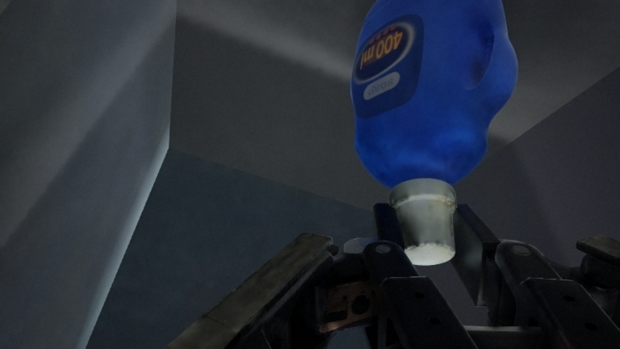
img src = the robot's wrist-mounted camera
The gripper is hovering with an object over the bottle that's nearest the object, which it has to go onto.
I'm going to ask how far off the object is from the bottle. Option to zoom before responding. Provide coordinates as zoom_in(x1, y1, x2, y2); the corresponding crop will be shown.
zoom_in(370, 130, 510, 270)
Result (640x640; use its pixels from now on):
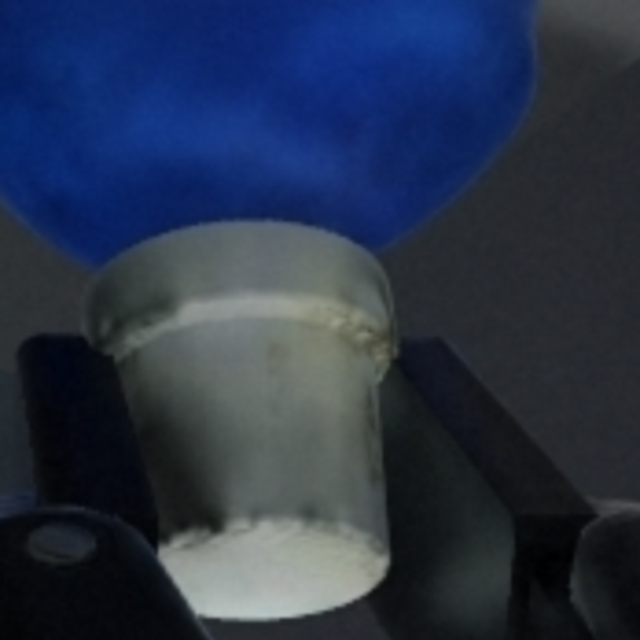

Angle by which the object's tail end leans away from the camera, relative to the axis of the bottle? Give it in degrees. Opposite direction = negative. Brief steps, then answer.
If it were straight, the object would be seen about 61° from end-on
It's seen about 60° from end-on
Its tail end leans 61 - 60 = 1° toward the camera, so its leading end points away from the camera
Final answer: -1

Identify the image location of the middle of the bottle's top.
(235, 260)

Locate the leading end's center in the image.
(231, 299)

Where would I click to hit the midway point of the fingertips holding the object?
(225, 445)

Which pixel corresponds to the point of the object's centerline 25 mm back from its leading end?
(261, 577)

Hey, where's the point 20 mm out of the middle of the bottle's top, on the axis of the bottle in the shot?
(228, 476)

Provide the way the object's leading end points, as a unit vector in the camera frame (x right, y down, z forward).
[0.05, -0.83, 0.55]

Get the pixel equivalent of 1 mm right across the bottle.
12.1

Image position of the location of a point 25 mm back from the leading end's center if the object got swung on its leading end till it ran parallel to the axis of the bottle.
(222, 580)

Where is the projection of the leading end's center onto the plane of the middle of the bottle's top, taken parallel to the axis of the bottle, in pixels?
(232, 261)
